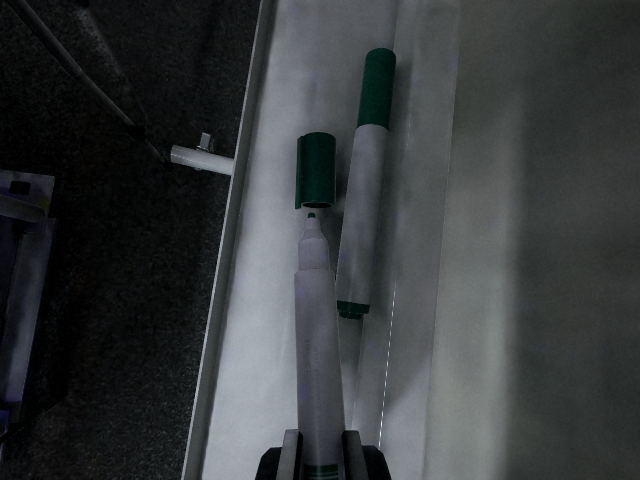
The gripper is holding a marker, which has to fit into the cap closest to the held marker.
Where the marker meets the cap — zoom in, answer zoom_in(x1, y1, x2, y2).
zoom_in(280, 170, 380, 270)
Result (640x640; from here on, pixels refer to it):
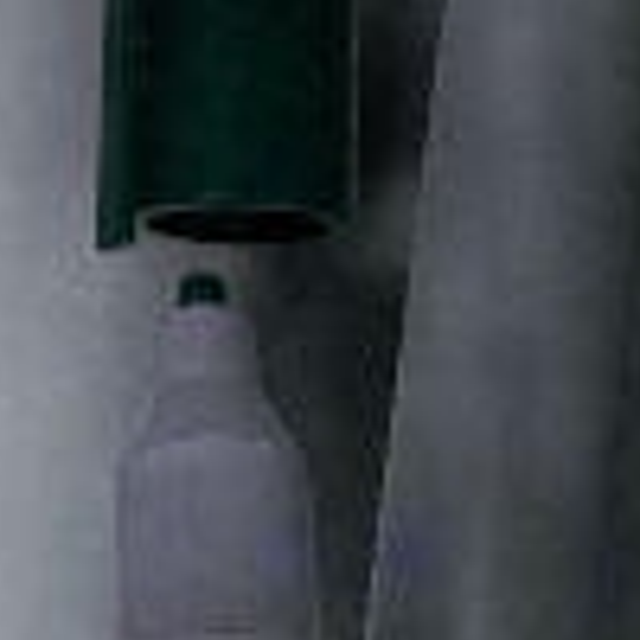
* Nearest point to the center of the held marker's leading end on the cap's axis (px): (236, 287)
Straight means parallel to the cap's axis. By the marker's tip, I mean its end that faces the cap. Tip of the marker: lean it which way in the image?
Right
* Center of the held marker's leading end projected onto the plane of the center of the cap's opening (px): (202, 213)
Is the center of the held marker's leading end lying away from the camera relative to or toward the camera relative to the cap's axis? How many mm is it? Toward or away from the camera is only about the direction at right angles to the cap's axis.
Unclear from this view: probably between 12 mm toward and 1 mm toward. A closer look or another angle would help.
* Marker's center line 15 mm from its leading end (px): (209, 463)
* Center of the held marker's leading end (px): (200, 276)
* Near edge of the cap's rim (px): (239, 207)
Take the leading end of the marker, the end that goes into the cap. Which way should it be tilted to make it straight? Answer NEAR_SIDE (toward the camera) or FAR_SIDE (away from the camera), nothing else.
NEAR_SIDE
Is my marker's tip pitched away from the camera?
Yes.
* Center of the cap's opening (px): (238, 226)
